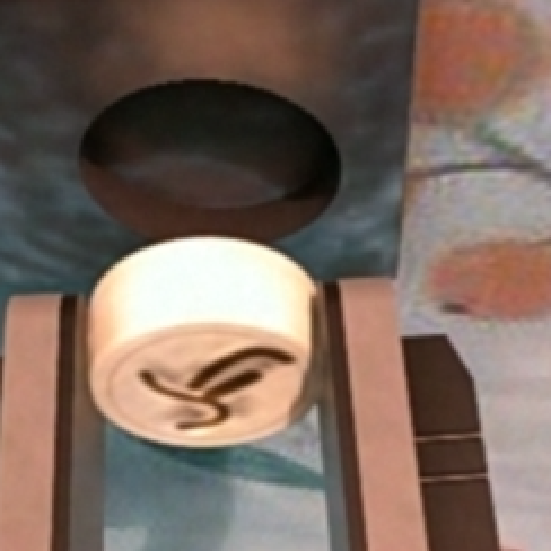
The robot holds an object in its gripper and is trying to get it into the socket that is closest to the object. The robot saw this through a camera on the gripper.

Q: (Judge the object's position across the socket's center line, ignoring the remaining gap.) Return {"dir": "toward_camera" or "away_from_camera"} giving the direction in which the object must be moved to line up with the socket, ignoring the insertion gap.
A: {"dir": "toward_camera"}
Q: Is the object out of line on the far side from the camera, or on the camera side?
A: On the far side from the camera, 7 mm.
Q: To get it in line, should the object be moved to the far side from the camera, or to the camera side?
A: To the camera side, 7 mm.
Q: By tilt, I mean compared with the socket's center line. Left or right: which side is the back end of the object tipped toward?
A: Right
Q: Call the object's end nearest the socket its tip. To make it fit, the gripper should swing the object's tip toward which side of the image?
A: Right
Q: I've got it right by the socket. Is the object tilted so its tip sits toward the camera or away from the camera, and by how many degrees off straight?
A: Tip away from the camera, 5°
